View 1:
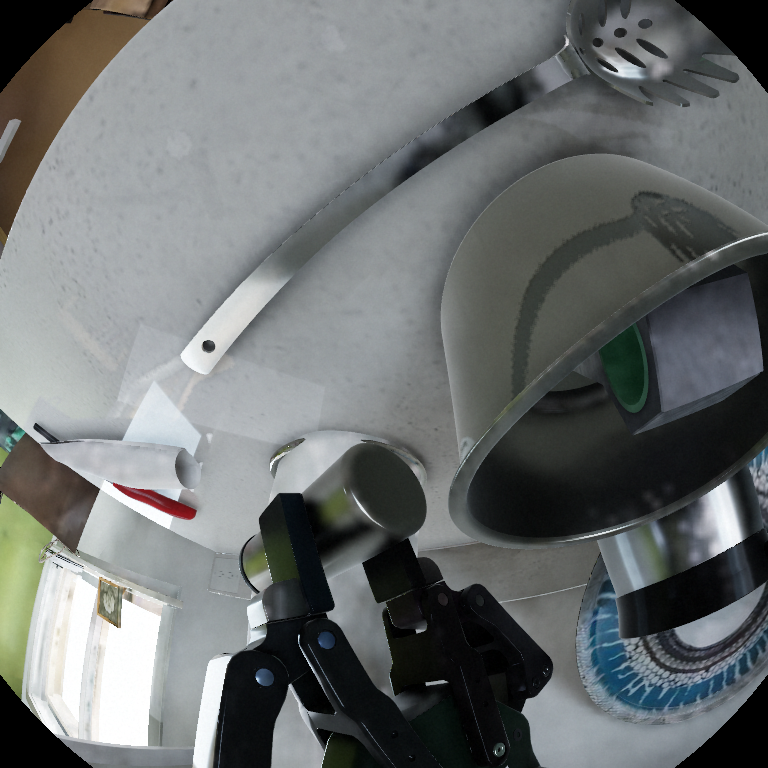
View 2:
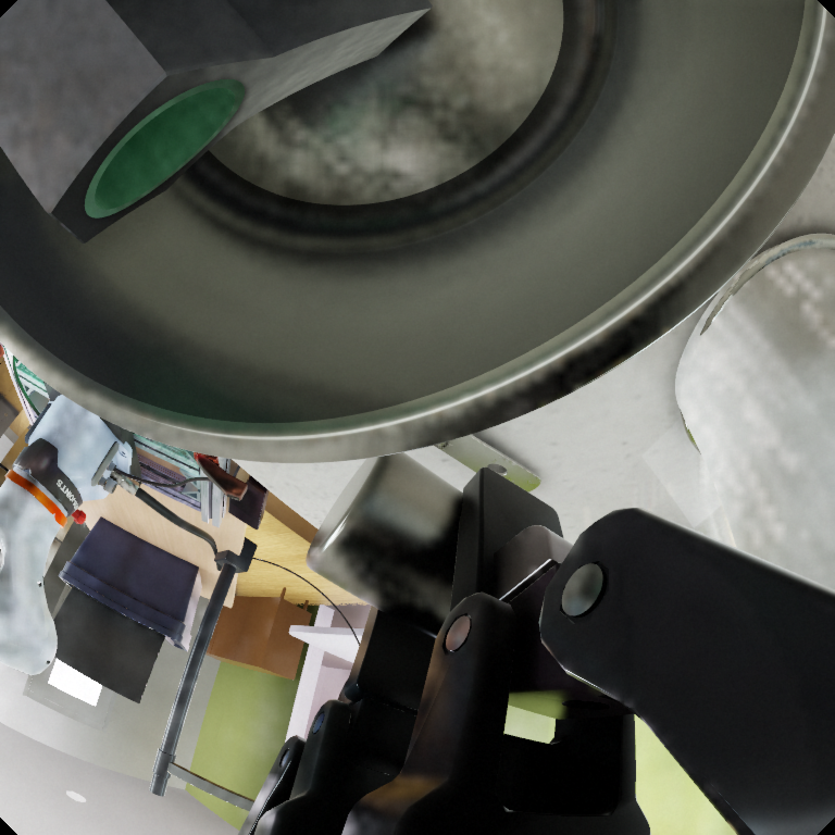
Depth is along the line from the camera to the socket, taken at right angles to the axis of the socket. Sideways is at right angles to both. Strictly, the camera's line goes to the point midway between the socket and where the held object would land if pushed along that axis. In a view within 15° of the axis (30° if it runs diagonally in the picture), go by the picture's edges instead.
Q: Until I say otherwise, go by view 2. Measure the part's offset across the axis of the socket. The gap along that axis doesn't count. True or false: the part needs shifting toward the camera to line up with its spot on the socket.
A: False
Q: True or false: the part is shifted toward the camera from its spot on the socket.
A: True
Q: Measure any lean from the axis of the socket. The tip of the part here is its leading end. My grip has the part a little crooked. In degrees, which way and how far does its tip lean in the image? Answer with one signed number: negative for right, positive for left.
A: 11°
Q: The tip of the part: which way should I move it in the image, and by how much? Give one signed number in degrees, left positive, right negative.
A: -11°
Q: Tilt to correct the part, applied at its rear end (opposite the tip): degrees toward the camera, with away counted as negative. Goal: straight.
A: -27°
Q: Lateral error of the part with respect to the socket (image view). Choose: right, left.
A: Left
